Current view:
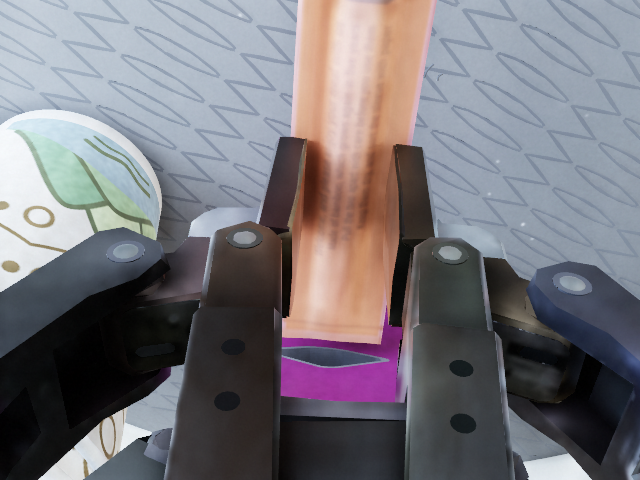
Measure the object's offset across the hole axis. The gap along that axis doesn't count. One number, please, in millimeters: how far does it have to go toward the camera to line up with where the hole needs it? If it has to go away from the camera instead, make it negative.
-2 mm

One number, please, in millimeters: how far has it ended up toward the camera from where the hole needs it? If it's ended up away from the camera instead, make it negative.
+2 mm

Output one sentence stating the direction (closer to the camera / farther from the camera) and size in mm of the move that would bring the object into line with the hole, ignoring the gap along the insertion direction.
Move it 2 mm farther from the camera.

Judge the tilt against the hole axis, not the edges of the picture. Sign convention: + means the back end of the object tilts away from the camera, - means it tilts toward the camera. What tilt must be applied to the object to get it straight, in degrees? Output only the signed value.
-2
